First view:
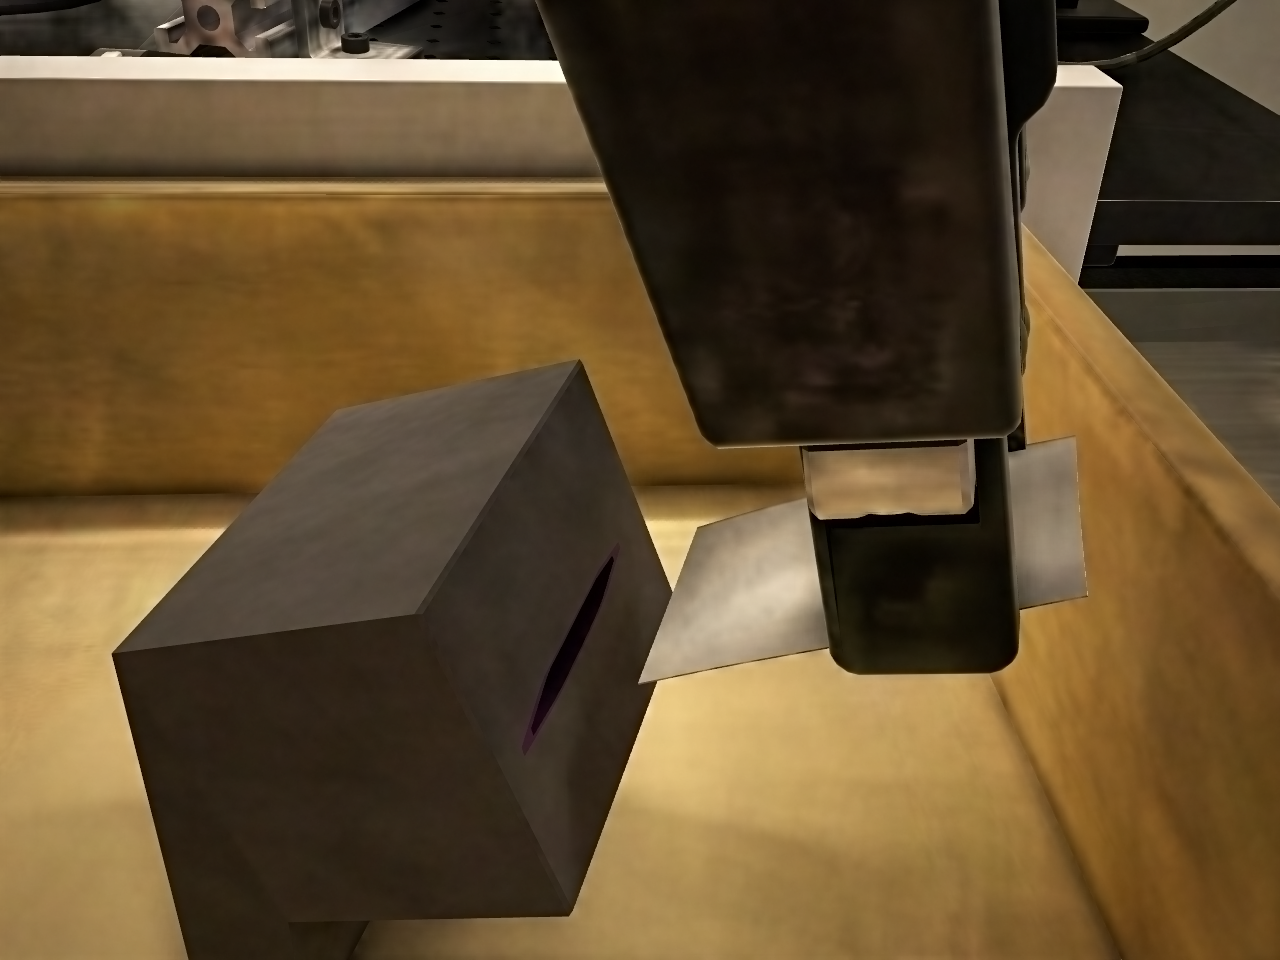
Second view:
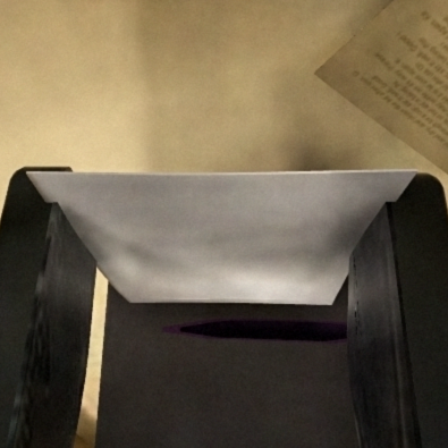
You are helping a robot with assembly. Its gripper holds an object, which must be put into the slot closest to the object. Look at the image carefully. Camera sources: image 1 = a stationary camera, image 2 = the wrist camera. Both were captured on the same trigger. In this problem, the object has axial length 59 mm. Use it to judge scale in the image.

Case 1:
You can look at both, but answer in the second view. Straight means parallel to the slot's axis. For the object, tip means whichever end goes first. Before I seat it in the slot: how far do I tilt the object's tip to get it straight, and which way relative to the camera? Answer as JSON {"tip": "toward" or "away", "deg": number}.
{"tip": "toward", "deg": 6}

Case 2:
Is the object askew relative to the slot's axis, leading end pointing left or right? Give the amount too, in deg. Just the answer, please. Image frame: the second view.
Right, 2 deg

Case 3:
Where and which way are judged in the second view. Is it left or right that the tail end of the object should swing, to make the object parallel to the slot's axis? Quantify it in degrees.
Right, 2 deg

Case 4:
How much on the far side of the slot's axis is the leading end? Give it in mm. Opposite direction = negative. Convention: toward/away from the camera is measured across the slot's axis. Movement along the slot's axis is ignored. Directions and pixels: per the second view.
0.6

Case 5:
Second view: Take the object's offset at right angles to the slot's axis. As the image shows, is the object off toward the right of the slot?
No

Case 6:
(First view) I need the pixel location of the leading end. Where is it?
(667, 600)

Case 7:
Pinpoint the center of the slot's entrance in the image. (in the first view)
(576, 637)

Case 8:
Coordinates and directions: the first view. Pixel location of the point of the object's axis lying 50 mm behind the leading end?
(1013, 519)

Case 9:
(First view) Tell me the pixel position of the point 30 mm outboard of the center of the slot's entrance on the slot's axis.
(778, 614)

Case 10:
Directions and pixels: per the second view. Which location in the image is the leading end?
(228, 302)

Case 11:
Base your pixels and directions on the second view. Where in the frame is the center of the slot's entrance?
(275, 330)

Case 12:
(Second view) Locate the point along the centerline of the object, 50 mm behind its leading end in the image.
(212, 205)

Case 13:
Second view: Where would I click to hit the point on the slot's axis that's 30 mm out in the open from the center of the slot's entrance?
(290, 279)

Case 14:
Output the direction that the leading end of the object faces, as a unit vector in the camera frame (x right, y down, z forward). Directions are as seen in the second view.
[0.13, 0.34, 0.93]

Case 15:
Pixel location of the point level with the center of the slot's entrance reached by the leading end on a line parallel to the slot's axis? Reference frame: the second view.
(228, 319)

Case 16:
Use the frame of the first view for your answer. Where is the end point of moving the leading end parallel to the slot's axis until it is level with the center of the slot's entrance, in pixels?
(600, 609)

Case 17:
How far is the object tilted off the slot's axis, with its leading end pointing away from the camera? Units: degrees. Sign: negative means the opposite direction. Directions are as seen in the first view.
1

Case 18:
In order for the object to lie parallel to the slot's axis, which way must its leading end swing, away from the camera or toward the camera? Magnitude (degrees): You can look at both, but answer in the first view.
Toward, 1 deg

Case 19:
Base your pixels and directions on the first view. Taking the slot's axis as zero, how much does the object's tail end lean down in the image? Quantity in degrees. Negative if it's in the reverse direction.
-6
